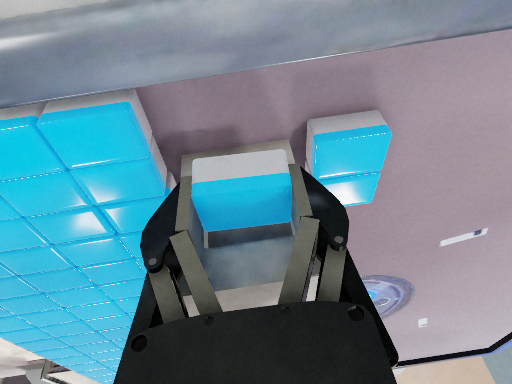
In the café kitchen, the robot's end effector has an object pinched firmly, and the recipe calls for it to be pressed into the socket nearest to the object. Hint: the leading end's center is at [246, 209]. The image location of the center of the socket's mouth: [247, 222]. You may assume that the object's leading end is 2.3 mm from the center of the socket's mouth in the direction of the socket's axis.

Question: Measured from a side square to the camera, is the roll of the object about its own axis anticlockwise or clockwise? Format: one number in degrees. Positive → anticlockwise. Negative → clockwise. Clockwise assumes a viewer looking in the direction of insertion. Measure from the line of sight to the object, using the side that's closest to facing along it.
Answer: -4
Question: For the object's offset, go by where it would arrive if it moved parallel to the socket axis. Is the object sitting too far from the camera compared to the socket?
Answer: Yes
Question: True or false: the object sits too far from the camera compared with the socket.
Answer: True
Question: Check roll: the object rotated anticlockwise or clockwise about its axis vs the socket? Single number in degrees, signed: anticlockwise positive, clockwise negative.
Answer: -2
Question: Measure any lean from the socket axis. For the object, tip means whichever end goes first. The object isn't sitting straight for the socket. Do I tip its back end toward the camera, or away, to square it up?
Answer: Away
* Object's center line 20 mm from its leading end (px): [243, 189]
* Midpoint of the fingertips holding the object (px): [242, 183]
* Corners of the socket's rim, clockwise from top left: [203, 210], [286, 197], [295, 235], [204, 249]
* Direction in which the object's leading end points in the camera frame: [0.07, 0.60, 0.80]
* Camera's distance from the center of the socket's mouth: 19.7 cm
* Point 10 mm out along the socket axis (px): [245, 212]
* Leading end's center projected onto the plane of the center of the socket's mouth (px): [246, 211]
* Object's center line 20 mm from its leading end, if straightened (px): [242, 187]
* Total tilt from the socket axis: 5 deg
